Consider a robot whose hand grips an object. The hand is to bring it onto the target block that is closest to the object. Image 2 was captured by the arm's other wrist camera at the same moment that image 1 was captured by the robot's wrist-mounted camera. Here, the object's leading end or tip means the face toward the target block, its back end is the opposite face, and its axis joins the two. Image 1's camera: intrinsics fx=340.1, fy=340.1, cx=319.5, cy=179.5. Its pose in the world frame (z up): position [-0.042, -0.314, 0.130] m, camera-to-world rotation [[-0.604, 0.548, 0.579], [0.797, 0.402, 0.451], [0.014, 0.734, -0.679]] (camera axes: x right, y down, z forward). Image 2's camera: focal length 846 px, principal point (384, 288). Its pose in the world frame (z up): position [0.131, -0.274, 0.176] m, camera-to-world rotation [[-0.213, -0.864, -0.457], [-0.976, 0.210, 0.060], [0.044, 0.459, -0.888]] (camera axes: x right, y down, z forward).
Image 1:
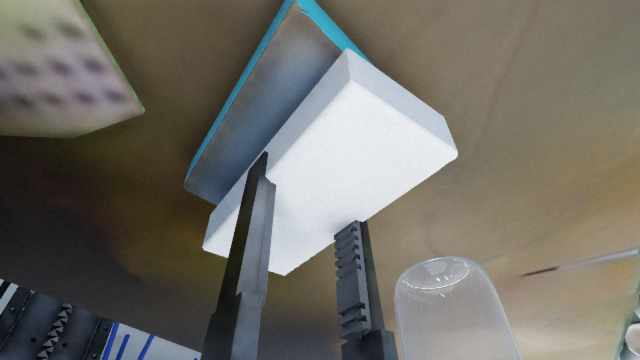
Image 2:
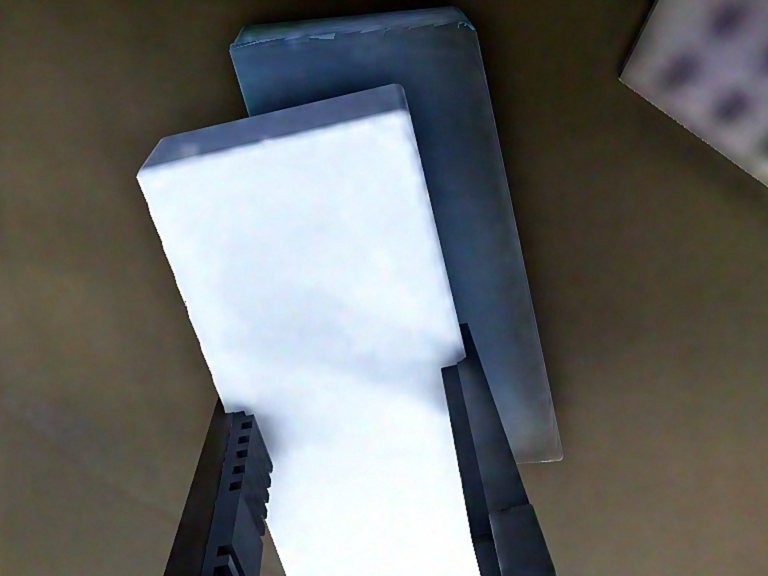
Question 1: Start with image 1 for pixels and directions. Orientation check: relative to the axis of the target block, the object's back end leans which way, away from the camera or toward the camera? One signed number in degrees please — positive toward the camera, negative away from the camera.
-1.1
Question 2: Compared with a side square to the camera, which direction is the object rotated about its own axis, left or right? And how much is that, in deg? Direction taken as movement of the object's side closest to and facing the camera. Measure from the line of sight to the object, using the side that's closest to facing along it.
Right, 33.9 degrees
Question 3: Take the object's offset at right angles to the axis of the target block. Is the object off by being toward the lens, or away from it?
Away from the lens, 1.8 mm.
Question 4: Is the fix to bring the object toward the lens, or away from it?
Toward the lens, 1.8 mm.
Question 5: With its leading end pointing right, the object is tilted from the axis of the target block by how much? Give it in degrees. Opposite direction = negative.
0.3
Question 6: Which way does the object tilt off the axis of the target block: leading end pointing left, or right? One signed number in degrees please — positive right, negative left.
0.3
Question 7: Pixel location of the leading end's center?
(309, 174)
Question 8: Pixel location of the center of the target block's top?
(269, 147)
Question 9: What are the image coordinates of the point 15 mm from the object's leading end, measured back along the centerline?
(309, 203)
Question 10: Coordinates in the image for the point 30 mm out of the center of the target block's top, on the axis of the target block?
(263, 200)
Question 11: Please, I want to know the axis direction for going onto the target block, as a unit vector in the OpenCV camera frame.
[-0.01, -0.73, 0.68]
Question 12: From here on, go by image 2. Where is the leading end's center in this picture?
(350, 360)
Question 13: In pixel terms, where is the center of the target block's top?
(416, 281)
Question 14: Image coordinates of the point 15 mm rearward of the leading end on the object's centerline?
(350, 401)
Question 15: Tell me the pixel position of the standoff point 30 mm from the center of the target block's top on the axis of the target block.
(429, 357)
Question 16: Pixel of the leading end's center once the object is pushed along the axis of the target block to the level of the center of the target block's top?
(349, 327)
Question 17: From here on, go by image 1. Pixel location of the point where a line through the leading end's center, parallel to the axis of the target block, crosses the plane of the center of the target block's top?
(309, 153)
